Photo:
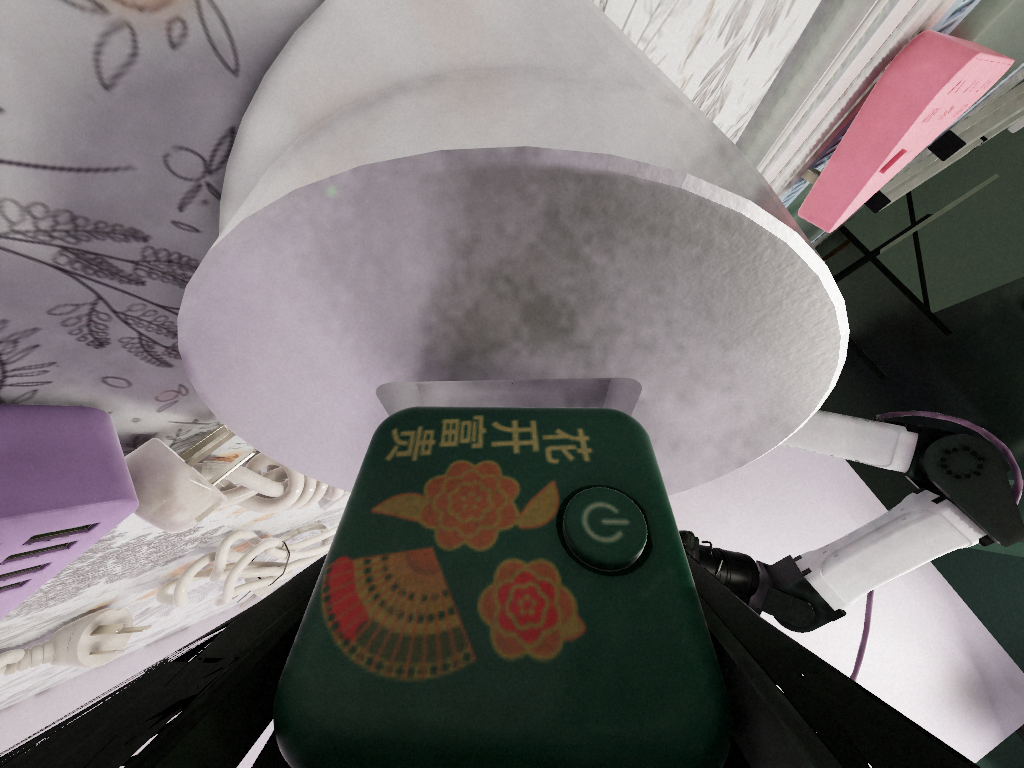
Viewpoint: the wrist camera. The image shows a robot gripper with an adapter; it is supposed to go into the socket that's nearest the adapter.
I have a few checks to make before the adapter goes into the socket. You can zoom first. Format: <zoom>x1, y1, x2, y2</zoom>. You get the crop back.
<zoom>210, 208, 770, 768</zoom>
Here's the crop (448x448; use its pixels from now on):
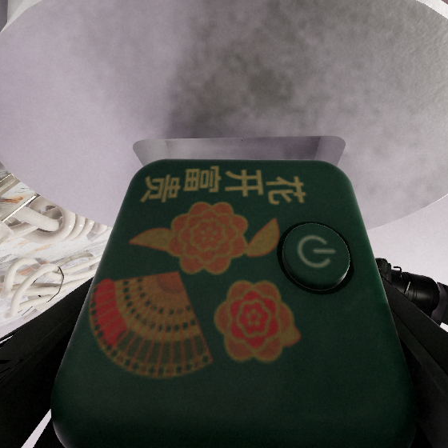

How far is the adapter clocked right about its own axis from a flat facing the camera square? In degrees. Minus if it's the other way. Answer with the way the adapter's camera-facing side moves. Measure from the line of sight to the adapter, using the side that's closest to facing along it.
-2

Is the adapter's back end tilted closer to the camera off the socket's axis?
Yes

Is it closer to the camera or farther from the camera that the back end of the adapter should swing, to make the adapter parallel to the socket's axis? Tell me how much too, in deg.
13° farther

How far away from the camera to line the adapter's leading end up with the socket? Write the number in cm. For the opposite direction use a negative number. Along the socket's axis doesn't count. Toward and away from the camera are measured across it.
-0.12

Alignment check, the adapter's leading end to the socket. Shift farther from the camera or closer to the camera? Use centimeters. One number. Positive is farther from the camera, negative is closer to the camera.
-0.12

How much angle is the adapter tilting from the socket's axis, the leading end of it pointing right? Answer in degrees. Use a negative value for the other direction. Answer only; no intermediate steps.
1

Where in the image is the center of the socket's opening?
(241, 186)

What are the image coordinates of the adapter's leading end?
(242, 212)

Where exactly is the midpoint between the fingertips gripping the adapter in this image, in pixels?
(241, 273)

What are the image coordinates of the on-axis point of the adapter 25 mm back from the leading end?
(240, 290)

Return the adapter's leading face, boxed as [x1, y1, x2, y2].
[151, 154, 332, 253]

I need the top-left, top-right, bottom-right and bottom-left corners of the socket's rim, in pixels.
(126, 139), (350, 135), (314, 217), (175, 218)

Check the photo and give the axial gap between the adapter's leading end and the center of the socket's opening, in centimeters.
0.87

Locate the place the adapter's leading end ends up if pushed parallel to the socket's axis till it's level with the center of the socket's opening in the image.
(242, 188)
